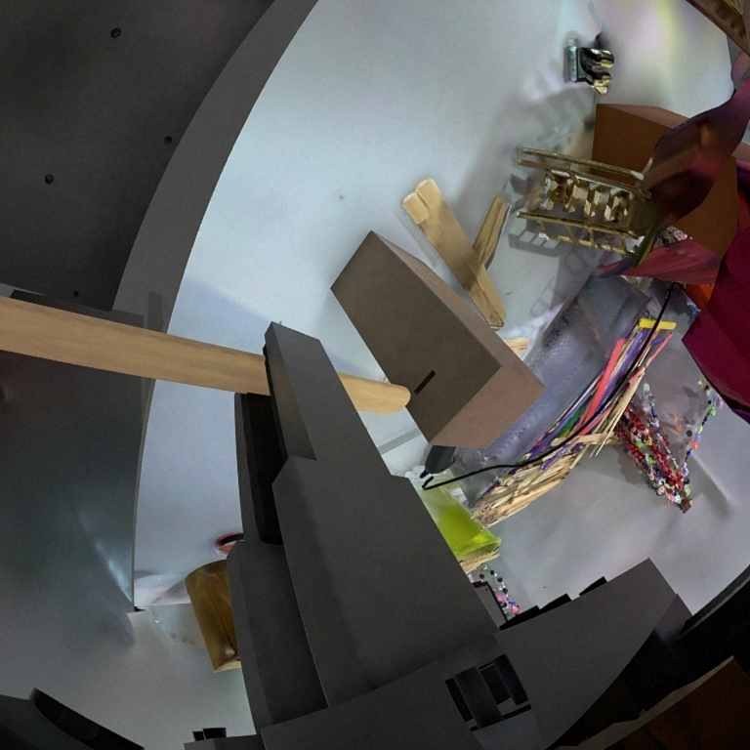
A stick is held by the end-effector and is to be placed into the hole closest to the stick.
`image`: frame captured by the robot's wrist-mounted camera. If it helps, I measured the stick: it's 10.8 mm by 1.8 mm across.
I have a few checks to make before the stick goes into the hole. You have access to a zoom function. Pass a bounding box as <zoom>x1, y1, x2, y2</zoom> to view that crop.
<zoom>300, 290, 490, 480</zoom>
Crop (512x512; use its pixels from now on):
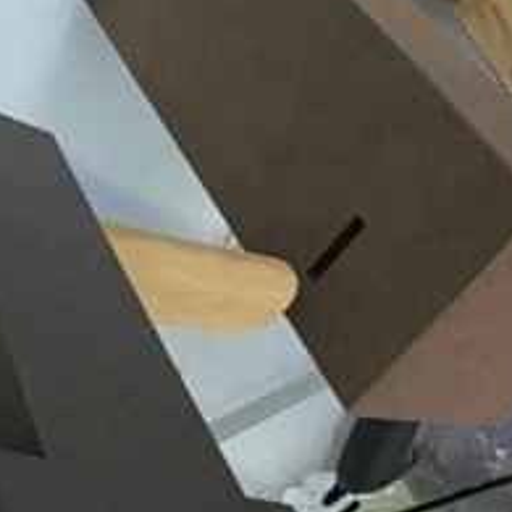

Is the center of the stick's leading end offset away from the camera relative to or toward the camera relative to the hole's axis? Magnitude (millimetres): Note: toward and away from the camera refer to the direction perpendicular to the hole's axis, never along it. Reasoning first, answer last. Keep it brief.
Leading end at [285, 302], hole at [335, 249]
Gap along the axis ≈ 15.8 mm
Pushed straight in, it lands at [361, 318]
Its miss has a component of 41.9 px toward the camera
Scale that way ≈ 5.75 px/mm
Offset = 41.9 / 5.75 = 7.3 mm
Final answer: 7.3 mm toward

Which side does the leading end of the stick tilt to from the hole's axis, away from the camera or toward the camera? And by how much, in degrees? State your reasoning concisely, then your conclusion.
If it were straight, the stick would be seen about 42° from end-on
It's seen about 40° from end-on
Its tail end leans 42 - 40 = 2° toward the camera, so its leading end points away from the camera
Final answer: 2 degrees away

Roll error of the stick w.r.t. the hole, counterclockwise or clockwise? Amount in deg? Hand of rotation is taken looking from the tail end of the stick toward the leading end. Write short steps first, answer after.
Across its leading end, its midline runs from [267, 323] to [303, 280]
Matched to the hole, that would run from [266, 323] to [303, 281]
So it's rolled about 2° counterclockwise
Final answer: 2 degrees counterclockwise

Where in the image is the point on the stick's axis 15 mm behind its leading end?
[199, 287]

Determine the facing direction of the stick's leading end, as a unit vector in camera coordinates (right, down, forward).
[0.69, 0.16, 0.70]

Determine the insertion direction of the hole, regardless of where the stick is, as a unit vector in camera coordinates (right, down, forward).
[0.71, 0.19, 0.68]

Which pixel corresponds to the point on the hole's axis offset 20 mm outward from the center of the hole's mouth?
[236, 221]
